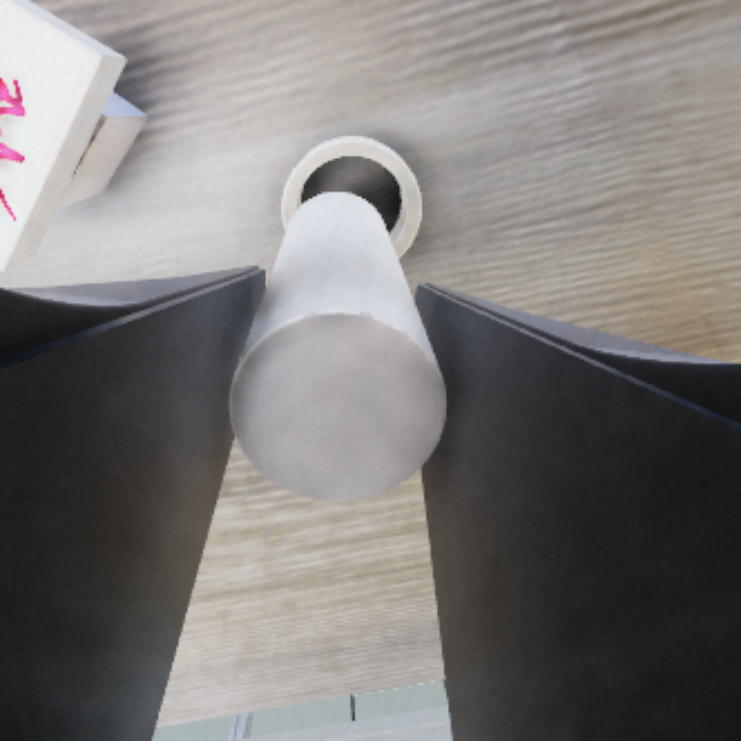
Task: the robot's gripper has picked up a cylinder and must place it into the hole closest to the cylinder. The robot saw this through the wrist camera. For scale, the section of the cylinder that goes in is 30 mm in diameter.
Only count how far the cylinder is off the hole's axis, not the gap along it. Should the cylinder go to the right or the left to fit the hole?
It should go to the right.
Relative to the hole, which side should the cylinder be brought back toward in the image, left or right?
Right
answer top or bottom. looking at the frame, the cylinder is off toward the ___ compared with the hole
bottom
